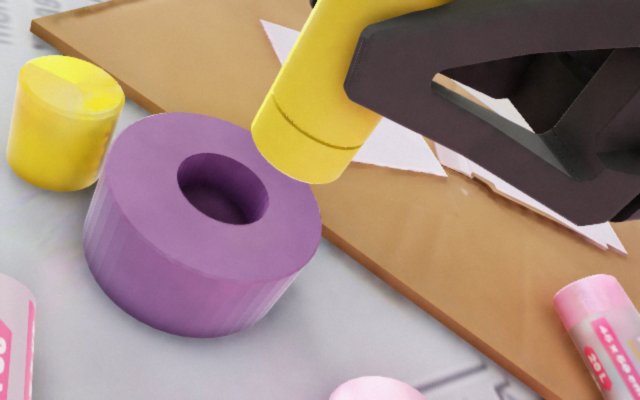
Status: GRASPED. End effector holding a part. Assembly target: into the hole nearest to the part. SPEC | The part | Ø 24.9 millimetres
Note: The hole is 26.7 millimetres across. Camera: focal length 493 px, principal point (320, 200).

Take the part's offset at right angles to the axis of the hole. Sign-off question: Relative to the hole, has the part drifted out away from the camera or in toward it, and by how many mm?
In toward the camera, 2 mm
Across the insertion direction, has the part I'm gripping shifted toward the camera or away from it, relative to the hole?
It has shifted toward the camera.
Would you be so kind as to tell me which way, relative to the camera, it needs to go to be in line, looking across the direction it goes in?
Away from the camera
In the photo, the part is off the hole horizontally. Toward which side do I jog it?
The left side
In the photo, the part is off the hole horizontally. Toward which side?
The right side
